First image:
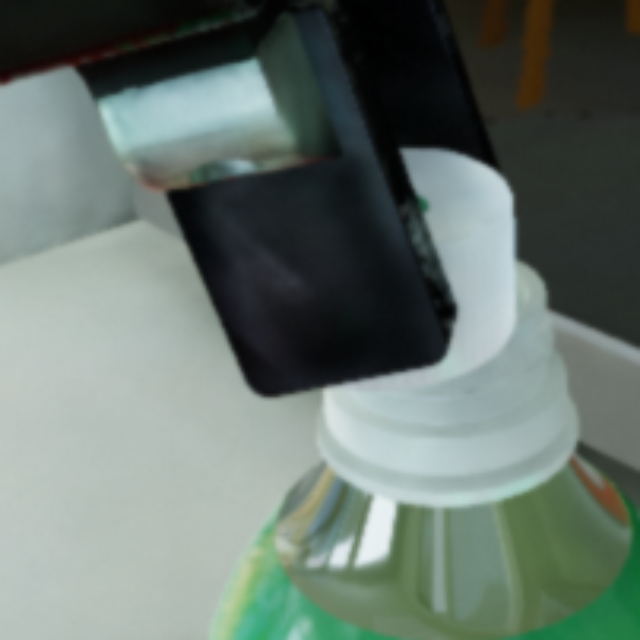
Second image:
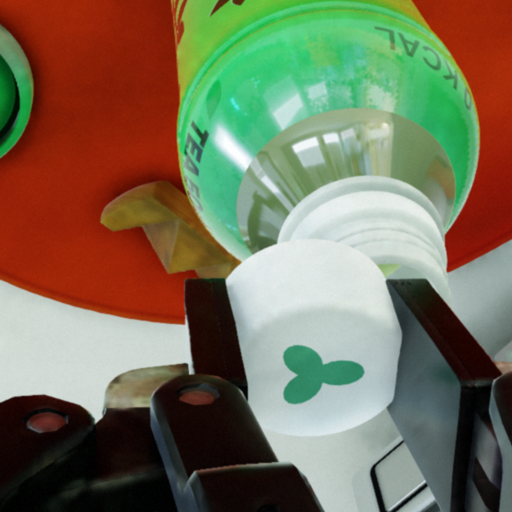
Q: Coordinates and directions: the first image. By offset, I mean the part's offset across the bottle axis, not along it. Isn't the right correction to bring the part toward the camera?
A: No
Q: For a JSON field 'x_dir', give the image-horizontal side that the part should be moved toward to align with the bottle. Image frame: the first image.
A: right
